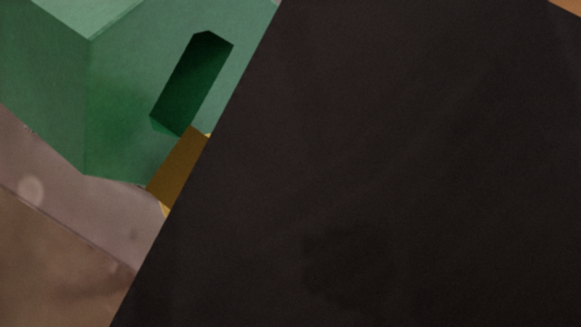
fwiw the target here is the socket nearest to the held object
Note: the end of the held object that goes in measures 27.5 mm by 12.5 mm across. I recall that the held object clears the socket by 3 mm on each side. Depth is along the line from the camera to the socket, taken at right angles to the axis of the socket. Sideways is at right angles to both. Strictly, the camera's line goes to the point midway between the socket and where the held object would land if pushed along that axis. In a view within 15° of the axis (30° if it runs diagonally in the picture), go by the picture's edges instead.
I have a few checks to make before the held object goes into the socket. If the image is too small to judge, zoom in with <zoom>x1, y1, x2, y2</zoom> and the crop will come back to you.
<zoom>0, 7, 320, 327</zoom>
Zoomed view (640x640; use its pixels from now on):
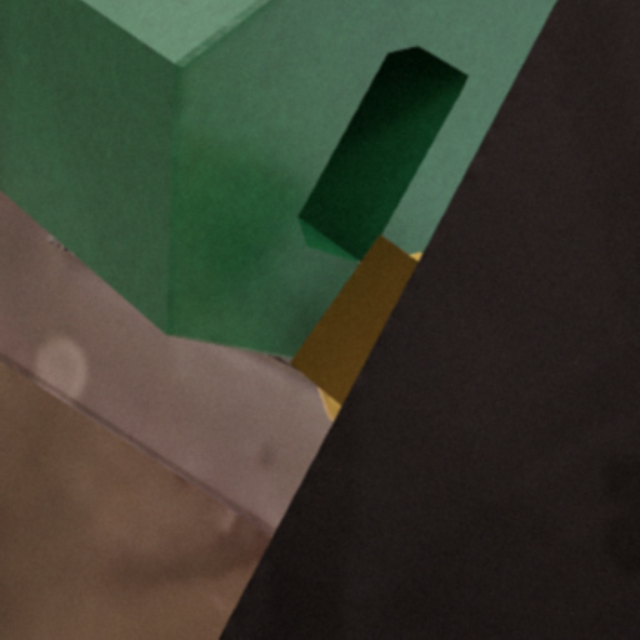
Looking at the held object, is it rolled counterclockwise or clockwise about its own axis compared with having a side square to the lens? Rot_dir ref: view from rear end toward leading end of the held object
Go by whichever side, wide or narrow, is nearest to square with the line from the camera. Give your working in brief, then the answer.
Across its leading end, its midline runs from (315, 375) to (403, 250)
Square to the camera, that would run from (311, 373) to (406, 252)
So it's rolled about 5° counterclockwise
Answer: counterclockwise
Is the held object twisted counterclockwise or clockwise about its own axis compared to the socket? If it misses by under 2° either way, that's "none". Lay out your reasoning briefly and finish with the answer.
Across its leading end, its midline runs from (315, 375) to (403, 250)
Matched to the socket, that would run from (323, 377) to (396, 246)
So it's rolled about 9° clockwise
Answer: clockwise
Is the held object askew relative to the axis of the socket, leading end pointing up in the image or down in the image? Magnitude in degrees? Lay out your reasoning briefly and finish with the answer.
Leading end at (359, 312)
10 mm back along its center line: (404, 346)
If it were straight, that would be at (405, 347)
The difference has a component of 0.0 px up in the image
At about 7.13 px/mm, that's 0.0 / 7.13 = 0.0 mm
Its rear end leans asin(0.0 / 10) = 0° that way
Answer: 0°
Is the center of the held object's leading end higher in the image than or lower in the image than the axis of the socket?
lower
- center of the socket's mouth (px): (380, 155)
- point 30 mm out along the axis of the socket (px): (523, 249)
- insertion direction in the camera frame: [-0.73, -0.49, 0.48]
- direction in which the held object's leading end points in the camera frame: [-0.72, -0.48, 0.51]
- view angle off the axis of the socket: 50°
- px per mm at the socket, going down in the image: 6.7
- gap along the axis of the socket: 11.8 mm
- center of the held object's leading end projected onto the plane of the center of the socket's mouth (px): (308, 273)
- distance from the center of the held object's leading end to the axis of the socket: 20.7 mm
